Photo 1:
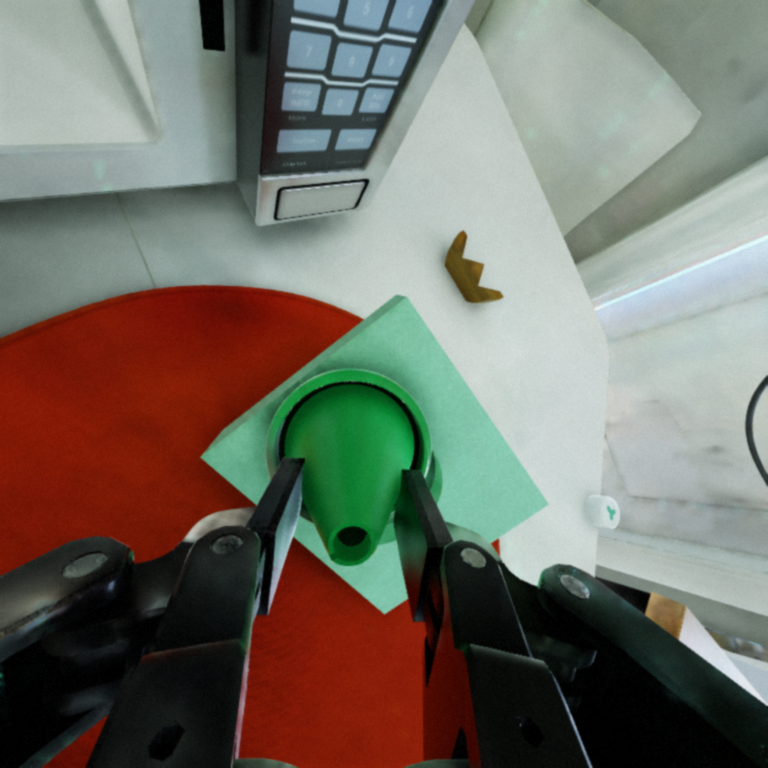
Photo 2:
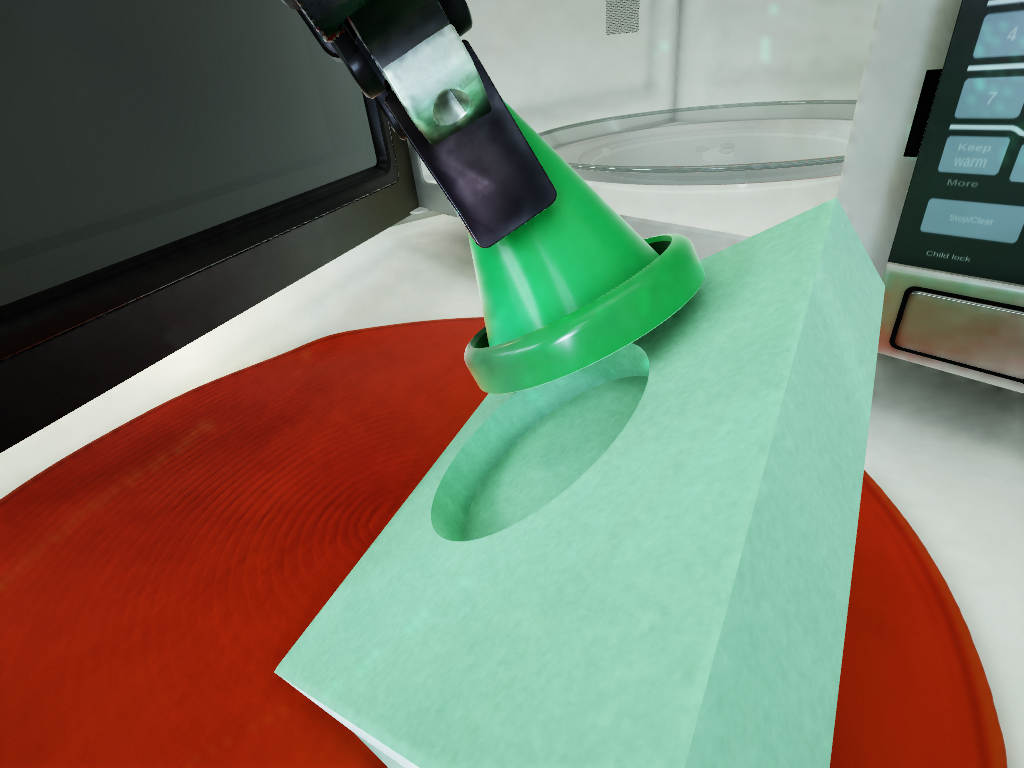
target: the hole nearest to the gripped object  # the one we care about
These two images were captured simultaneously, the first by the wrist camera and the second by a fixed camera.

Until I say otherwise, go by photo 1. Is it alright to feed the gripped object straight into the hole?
Not yet. Swing the gripped object's rear end 10° away from the viewer, pivoting on its leading end. Shift the gripped object 9 mm to the right and 32 mm away from the viewer. Then push it straight in.
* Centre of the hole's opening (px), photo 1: (373, 489)
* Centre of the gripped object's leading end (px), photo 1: (350, 445)
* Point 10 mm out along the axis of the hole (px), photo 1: (375, 502)
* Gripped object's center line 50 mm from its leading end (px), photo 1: (351, 502)
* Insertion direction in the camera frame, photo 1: [-0.12, -0.31, 0.94]
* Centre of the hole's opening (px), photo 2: (532, 431)
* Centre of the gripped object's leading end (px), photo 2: (585, 327)
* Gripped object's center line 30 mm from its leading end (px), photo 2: (536, 232)
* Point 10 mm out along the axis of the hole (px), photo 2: (509, 404)
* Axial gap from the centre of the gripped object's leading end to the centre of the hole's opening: 9 mm
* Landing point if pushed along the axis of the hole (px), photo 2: (603, 350)
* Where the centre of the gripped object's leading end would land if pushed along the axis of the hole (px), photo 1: (350, 436)
